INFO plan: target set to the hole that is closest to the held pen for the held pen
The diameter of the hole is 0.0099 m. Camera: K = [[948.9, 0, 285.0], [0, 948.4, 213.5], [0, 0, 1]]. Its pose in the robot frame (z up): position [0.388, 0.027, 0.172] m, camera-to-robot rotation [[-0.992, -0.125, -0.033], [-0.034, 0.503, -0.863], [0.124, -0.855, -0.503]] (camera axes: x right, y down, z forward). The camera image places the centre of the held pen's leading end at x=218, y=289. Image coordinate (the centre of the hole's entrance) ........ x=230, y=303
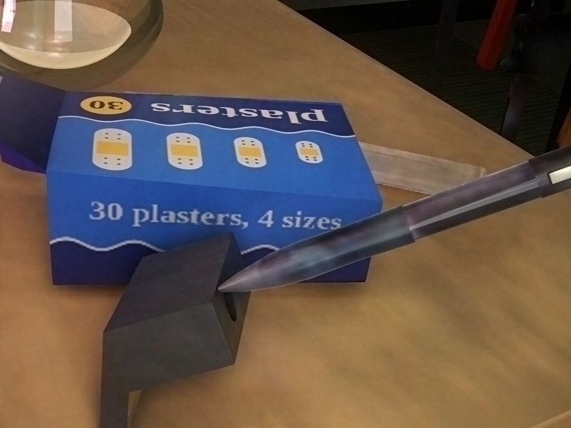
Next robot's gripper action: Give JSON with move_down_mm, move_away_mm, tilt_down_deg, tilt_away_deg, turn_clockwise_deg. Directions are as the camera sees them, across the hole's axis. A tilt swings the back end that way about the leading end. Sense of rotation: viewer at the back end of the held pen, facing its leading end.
{"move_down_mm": 4.2, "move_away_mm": 9.7, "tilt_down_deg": 4, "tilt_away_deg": 1, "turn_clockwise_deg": 0}
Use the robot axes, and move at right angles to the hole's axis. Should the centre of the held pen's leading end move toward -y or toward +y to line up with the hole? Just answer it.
-y
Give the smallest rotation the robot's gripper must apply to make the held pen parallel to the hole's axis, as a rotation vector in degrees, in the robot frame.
[0, -4, -1]
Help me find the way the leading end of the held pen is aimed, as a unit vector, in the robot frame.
[0.87, 0.05, -0.49]
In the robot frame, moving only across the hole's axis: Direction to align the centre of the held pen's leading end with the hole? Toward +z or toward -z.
-z
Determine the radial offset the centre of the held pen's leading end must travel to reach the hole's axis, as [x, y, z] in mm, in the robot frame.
[-3.6, -6.0, -7.9]
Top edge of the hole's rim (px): x=225, y=285
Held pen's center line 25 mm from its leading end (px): x=311, y=257
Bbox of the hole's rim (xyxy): [223, 285, 236, 321]
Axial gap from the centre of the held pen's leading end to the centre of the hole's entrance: 0.5 mm
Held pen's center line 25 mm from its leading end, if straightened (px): x=313, y=263
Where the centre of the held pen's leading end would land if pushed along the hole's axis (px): x=217, y=290
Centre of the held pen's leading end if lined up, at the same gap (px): x=232, y=303
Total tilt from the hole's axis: 4°
